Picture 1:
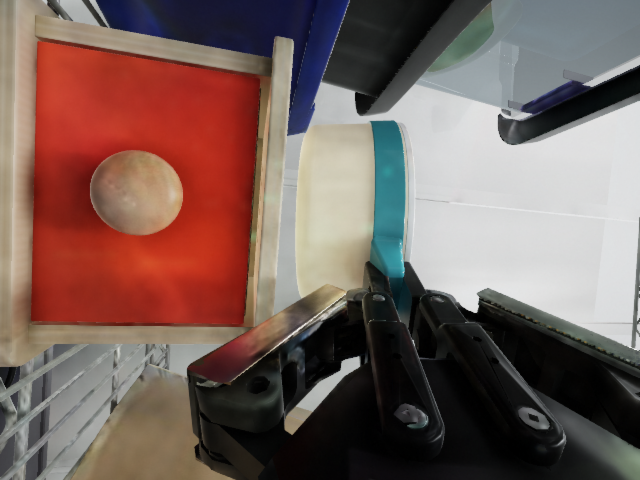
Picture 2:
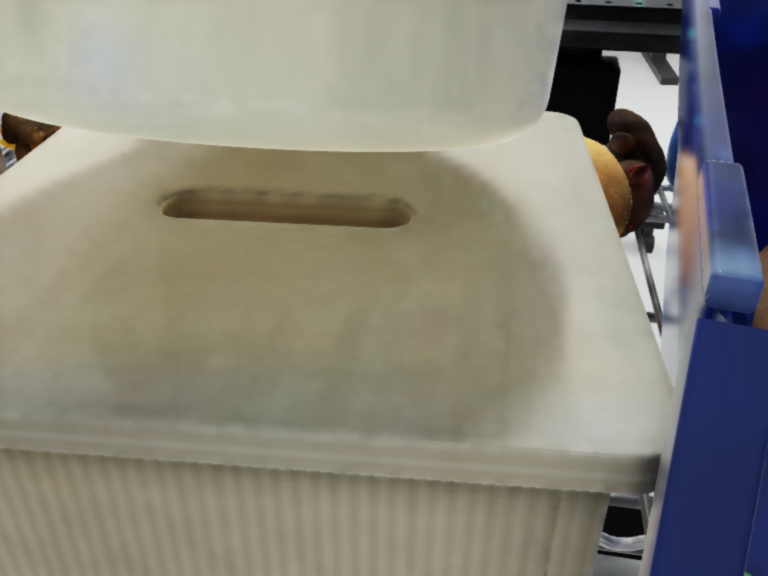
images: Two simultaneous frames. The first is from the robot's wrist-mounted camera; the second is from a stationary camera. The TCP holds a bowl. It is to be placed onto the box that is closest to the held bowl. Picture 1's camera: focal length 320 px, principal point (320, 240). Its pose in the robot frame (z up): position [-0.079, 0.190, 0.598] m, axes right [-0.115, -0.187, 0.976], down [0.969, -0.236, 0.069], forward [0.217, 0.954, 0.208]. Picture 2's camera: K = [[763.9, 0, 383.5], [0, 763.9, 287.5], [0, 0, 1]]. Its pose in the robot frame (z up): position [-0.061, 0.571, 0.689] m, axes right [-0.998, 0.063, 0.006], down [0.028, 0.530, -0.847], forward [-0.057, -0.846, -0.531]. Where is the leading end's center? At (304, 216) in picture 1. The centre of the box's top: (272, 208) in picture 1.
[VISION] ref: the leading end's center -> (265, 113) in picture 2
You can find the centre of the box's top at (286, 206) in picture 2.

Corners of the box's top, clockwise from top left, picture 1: (295, 29), (269, 371), (261, 292), (273, 124)
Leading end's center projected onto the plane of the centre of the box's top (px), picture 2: (273, 204)
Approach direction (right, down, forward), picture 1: [-0.98, -0.07, -0.21]
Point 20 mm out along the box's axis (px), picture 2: (280, 123)
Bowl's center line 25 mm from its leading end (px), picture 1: (340, 217)

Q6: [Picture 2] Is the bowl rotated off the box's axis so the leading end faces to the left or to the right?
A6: Left

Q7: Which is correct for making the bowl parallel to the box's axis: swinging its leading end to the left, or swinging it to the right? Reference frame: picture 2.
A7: Right
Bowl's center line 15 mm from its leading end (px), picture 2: (268, 42)
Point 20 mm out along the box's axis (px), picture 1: (301, 211)
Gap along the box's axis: 21.9 mm

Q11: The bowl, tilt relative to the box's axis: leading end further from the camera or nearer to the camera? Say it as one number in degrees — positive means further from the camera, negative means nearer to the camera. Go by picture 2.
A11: -12.9

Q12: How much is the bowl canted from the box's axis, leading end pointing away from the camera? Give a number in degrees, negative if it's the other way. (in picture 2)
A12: -12.9
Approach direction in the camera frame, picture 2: [-0.01, 0.85, 0.53]

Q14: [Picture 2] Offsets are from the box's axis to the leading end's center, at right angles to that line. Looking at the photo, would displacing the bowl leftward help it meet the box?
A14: No

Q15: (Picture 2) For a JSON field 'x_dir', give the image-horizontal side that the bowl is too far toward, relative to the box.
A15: left
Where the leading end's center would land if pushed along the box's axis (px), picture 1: (272, 213)

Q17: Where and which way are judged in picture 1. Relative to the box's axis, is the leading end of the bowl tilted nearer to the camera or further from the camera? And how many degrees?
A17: Further, 13.9°
